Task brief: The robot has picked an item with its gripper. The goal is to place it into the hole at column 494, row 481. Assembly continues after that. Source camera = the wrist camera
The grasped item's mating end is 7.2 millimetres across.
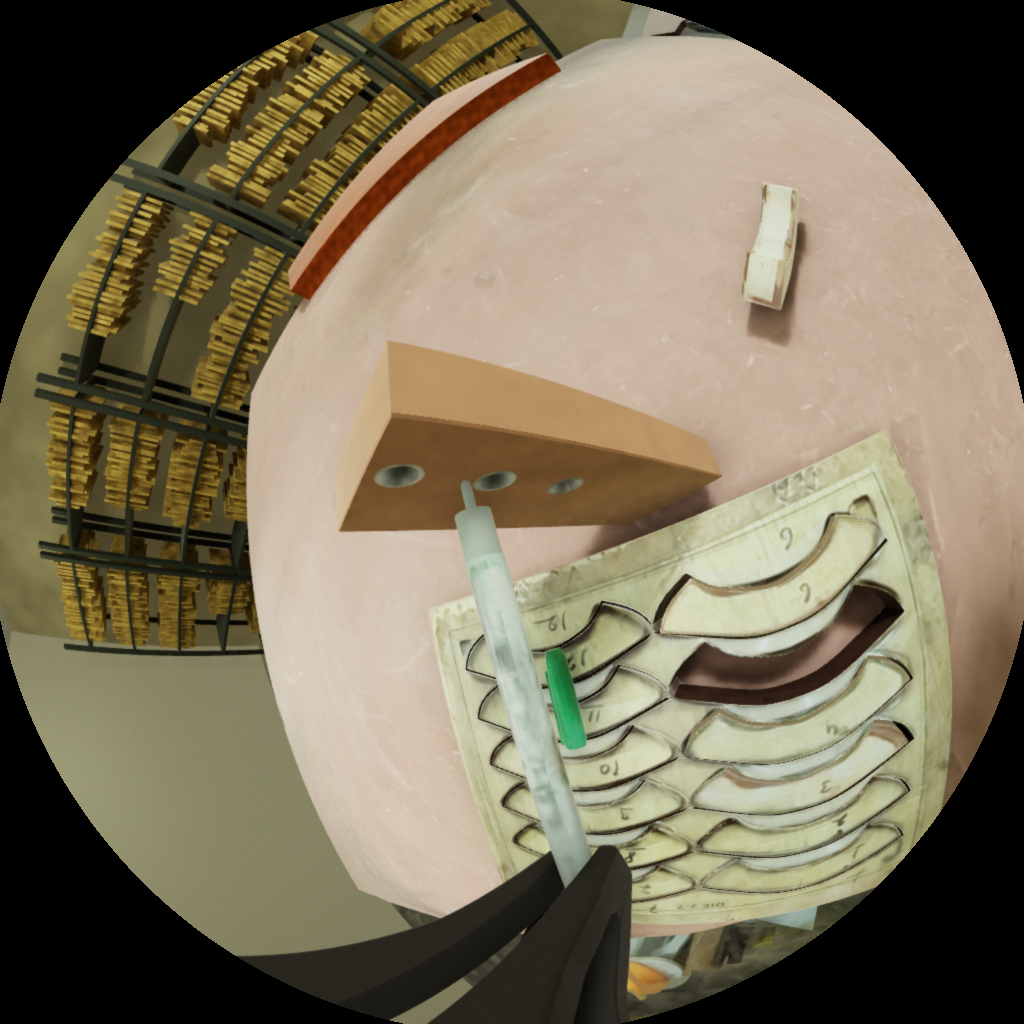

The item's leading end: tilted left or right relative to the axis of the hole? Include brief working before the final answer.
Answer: Leading end at [464, 481]
50 mm back along its center line: [532, 731]
If it were straight, that would be at [522, 733]
The difference has a component of 10.8 px right
At about 5.54 px/mm, that's 10.8 / 5.54 = 1.9 mm
Its tail end leans asin(1.9 / 50) = 2° that way, so its leading end points left
Answer: left
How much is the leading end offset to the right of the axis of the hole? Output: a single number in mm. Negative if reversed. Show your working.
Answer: Leading end at [464, 481], hole at [494, 481]
Gap along the axis ≈ 1.9 mm
Pushed straight in, it lands at [463, 472]
Its miss has a component of 29.0 px left
Scale that way ≈ 4.68 px/mm
Offset = 29.0 / 4.68 = 6.2 mm
Answer: -6.2
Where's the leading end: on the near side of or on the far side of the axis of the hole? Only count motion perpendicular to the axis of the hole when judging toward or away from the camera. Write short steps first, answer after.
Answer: Leading end at [464, 481], hole at [494, 481]
Gap along the axis ≈ 1.9 mm
Pushed straight in, it lands at [463, 472]
Its miss has a component of 15.5 px to the near side
Scale that way ≈ 1.95 px/mm
Offset = 15.5 / 1.95 = 7.9 mm
Answer: near side
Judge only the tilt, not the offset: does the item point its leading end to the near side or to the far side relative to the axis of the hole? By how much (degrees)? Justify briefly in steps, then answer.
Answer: Leading end at [464, 481]
50 mm back along its center line: [532, 731]
If it were straight, that would be at [522, 733]
The difference has a component of 0.2 px to the far side
At about 1.49 px/mm, that's 0.2 / 1.49 = 0.1 mm
Its tail end leans asin(0.1 / 50) = 0° that way
Answer: 0 degrees
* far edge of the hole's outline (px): [495, 488]
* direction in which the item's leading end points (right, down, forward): [-0.26, -0.91, 0.31]
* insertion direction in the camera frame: [-0.23, -0.92, 0.31]
